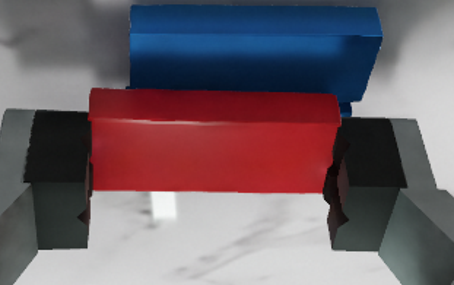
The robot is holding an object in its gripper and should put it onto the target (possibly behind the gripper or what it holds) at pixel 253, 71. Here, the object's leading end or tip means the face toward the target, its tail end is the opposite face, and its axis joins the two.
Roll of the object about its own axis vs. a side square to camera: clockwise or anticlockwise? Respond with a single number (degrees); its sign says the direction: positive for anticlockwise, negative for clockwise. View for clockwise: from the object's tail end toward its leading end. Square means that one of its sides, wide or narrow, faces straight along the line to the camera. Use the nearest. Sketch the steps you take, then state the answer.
Across its leading end, its midline runs from (90, 124) to (328, 130)
Square to the camera, that would run from (91, 132) to (330, 122)
So it's rolled about 6° clockwise
Answer: -6

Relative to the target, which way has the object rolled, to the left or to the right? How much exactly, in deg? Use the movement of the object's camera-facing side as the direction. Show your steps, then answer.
Across its leading end, its midline runs from (90, 124) to (328, 130)
Matched to the target, that would run from (90, 125) to (329, 129)
So it's rolled about 1° to the right
Answer: 1° right

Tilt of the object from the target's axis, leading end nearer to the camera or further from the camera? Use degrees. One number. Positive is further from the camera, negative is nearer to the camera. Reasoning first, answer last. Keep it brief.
Leading end at (211, 127)
10 mm back along its center line: (213, 171)
If it were straight, that would be at (214, 176)
The difference has a component of 4.5 px nearer to the camera
At about 2.98 px/mm, that's 4.5 / 2.98 = 1.5 mm
Its tail end leans asin(1.5 / 10) = 9° that way, so its leading end points further from the camera
Answer: 9

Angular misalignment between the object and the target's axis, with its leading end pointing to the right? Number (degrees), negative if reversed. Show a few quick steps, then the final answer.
Leading end at (211, 127)
10 mm back along its center line: (213, 171)
If it were straight, that would be at (214, 176)
The difference has a component of 0.4 px to the left
At about 5.8 px/mm, that's 0.4 / 5.8 = 0.1 mm
Its tail end leans asin(0.1 / 10) = 1° that way, so its leading end points to the right
Answer: 1

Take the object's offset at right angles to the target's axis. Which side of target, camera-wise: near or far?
Far.

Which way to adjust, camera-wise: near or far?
Near.

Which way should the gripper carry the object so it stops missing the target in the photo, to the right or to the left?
It should carry it to the right.
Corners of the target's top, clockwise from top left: (128, 34), (386, 35), (362, 104), (128, 104)
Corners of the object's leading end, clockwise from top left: (89, 86), (337, 93), (320, 164), (91, 160)
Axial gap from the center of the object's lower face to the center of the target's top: 4.7 mm
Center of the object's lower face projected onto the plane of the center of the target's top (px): (210, 106)
